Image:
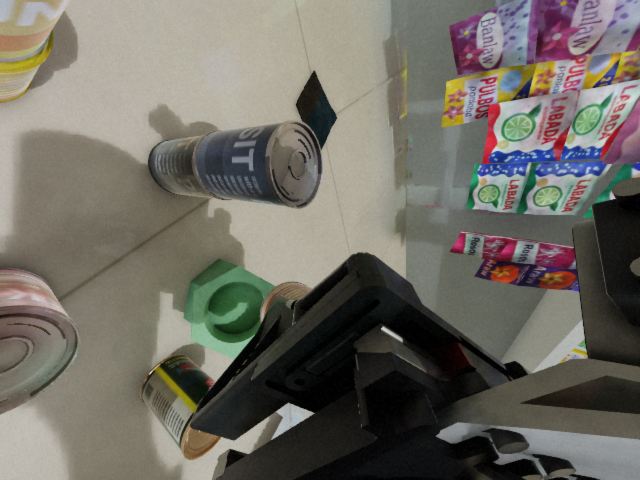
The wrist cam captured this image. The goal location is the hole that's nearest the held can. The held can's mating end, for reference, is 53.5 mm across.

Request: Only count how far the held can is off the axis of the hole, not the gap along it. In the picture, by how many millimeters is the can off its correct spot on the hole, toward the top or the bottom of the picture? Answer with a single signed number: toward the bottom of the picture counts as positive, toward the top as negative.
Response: -4 mm
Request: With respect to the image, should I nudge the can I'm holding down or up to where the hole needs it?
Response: down
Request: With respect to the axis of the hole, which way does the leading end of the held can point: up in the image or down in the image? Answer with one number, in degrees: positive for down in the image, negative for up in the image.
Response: -4
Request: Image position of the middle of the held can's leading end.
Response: [290, 311]
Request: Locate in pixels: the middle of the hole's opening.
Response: [236, 311]
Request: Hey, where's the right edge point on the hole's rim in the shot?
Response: [267, 309]
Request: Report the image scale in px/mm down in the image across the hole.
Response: 1.1
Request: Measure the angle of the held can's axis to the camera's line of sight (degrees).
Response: 22°
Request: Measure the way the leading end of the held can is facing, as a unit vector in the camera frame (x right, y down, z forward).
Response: [-0.41, 0.05, 0.91]
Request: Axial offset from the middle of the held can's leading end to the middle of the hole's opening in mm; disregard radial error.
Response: Unclear when looking along the axis: roughly 32 to 57 mm. A look from the side would help.
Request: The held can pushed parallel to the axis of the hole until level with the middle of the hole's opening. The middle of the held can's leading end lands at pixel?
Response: [283, 305]
